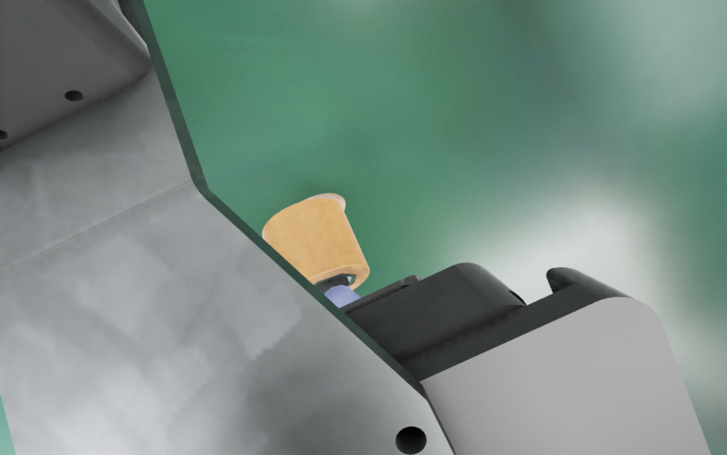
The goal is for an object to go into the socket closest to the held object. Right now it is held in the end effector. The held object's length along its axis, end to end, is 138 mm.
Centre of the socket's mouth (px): (328, 288)
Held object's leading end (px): (336, 292)
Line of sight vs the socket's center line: 72°
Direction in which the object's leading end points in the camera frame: [-0.31, -0.72, 0.61]
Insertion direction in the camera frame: [-0.38, -0.83, 0.41]
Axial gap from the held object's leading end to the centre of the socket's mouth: 3.4 mm
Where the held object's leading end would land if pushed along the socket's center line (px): (333, 284)

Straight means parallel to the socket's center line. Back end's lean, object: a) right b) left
b

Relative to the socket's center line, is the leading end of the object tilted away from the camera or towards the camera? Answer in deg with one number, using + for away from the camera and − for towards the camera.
+14

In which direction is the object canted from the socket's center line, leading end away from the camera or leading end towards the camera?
Away
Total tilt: 14°
